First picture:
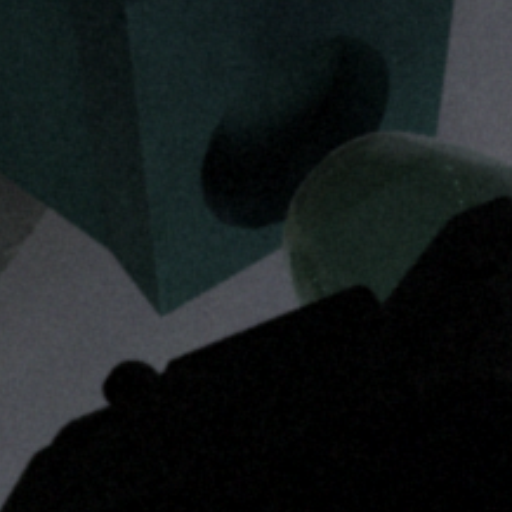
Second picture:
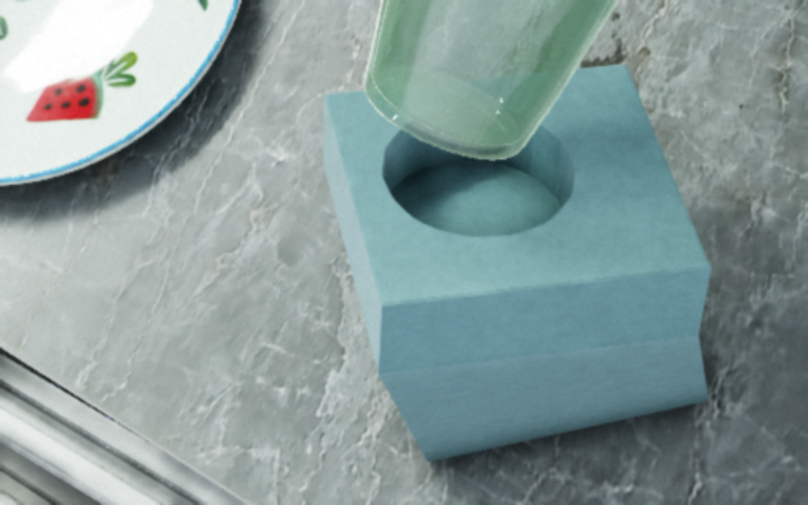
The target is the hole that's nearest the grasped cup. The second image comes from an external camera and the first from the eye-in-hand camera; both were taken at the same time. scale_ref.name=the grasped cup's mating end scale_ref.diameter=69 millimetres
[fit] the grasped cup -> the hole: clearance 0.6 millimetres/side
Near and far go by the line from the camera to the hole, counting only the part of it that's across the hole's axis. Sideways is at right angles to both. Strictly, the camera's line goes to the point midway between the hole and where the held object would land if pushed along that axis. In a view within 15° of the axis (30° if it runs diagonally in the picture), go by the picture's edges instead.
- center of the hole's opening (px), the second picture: (478, 170)
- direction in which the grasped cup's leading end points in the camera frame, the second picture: [-0.36, 0.84, 0.41]

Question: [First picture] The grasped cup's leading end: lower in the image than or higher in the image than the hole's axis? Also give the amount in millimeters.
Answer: lower, 4.7 mm

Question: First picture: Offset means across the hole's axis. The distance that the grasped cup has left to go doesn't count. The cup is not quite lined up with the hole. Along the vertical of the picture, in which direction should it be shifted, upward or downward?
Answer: Upward

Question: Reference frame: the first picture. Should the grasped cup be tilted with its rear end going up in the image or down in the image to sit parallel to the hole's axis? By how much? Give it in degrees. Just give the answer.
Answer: down, 1°
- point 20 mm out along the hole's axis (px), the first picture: (342, 171)
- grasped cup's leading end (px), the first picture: (375, 223)
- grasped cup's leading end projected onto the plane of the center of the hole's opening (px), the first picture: (314, 165)
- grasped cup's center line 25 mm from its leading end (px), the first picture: (412, 257)
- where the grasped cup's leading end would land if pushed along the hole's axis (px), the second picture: (437, 183)

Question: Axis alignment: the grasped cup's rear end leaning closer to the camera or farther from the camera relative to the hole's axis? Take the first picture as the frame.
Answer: closer

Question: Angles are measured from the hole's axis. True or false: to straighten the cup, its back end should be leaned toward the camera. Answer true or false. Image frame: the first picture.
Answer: false
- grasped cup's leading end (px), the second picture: (442, 118)
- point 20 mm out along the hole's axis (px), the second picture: (481, 128)
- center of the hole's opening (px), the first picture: (303, 134)

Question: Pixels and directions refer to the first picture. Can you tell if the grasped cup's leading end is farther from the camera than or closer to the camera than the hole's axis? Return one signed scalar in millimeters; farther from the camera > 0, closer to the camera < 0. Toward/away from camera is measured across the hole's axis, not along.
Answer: 16.1

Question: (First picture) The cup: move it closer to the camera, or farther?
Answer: Closer
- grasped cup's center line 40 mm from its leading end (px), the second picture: (484, 18)
